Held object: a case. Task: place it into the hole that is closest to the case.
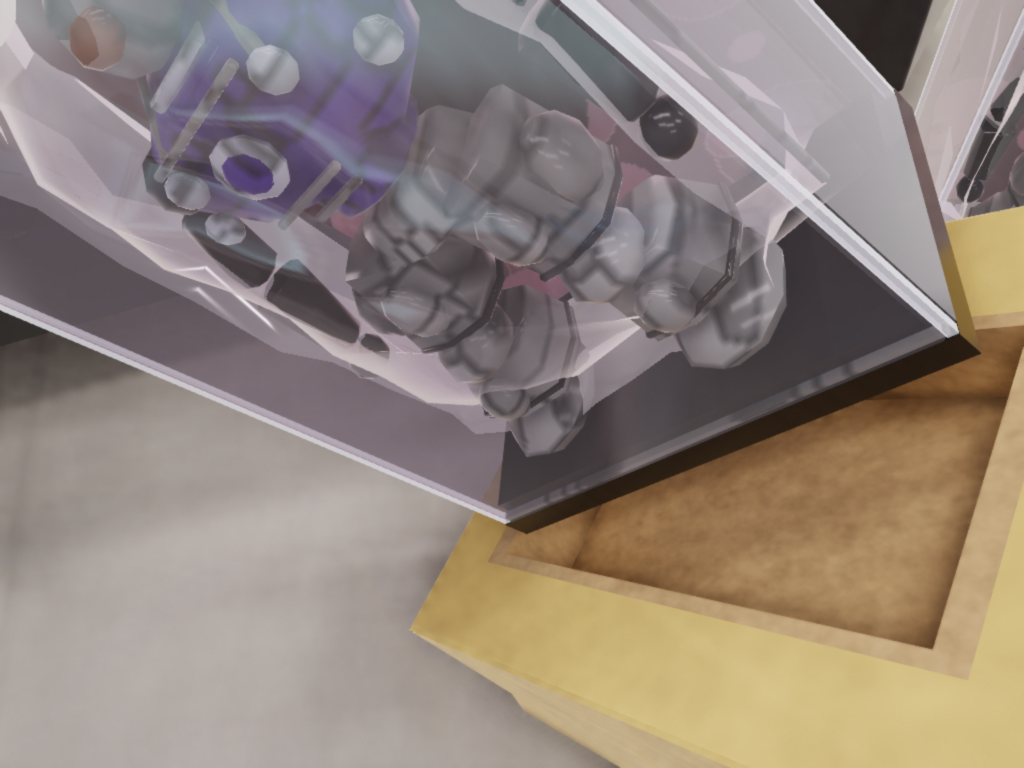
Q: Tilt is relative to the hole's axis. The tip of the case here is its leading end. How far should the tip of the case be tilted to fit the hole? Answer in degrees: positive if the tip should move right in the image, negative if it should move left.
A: -10°
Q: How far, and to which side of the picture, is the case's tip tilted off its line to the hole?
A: 10° to the right
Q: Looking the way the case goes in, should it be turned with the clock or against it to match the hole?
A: With it
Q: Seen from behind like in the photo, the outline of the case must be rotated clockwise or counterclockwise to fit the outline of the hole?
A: clockwise
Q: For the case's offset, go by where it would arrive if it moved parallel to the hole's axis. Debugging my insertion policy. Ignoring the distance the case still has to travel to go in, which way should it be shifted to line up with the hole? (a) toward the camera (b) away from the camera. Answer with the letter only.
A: a
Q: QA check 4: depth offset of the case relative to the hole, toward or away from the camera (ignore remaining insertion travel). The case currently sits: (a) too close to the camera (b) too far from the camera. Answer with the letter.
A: b
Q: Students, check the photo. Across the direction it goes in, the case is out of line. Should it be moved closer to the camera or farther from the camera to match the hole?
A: Closer
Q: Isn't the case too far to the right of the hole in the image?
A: Yes
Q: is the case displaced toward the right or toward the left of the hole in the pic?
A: toward the right
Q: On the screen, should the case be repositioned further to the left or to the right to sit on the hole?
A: It should be repositioned further to the left.
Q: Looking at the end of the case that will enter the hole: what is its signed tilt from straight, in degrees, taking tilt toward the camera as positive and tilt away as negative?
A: -6°
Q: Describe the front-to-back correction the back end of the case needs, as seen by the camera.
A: Leaning away from the camera
